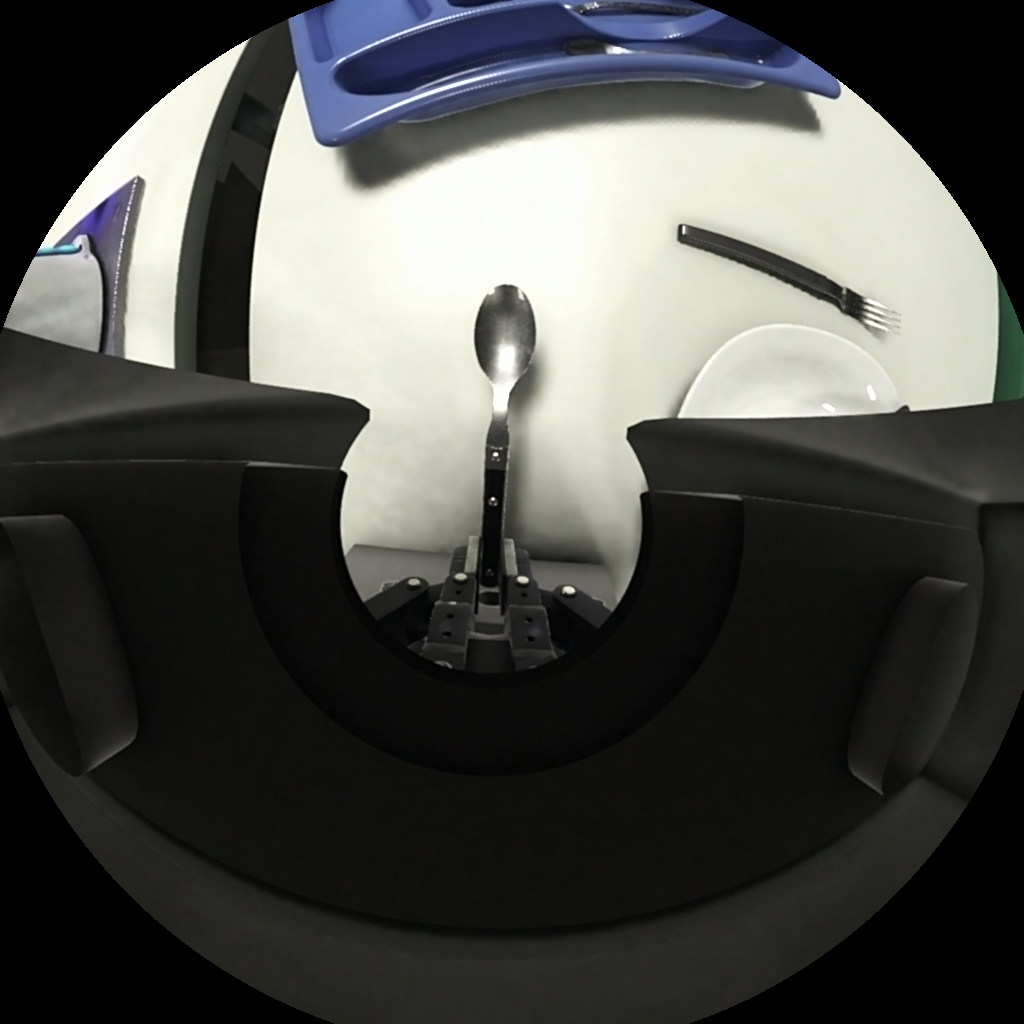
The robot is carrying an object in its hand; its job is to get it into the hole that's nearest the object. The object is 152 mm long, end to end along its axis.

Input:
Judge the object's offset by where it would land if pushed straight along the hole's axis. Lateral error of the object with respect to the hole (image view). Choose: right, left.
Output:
Left
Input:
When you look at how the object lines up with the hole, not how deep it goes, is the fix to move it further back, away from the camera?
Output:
Yes
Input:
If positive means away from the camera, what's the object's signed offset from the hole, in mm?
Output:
-2.3 mm
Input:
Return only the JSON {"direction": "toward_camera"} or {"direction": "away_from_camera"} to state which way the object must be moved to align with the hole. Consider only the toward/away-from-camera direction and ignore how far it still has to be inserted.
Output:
{"direction": "away_from_camera"}
